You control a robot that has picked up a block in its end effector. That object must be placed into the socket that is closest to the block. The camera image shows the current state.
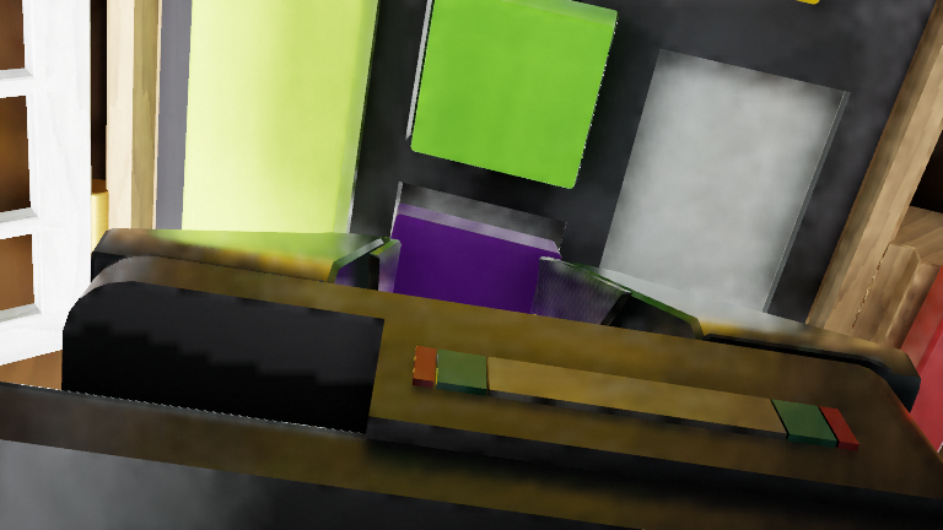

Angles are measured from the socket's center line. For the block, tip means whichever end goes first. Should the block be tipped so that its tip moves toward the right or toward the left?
Its tip should move toward the right.
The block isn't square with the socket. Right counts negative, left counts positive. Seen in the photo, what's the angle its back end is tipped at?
-6.3°
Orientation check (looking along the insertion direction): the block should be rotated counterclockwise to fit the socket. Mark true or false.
True
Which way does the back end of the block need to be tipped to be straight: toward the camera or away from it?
The back end needs to be tipped away from the camera.
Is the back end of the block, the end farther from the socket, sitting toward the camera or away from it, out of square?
Toward the camera
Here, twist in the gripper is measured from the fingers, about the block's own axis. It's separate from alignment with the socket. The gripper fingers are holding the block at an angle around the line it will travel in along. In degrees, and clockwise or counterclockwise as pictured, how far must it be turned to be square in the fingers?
5.1 degrees, counterclockwise
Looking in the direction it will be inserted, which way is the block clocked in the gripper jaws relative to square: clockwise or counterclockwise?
Clockwise
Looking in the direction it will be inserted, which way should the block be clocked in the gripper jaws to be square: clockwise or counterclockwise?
Counterclockwise
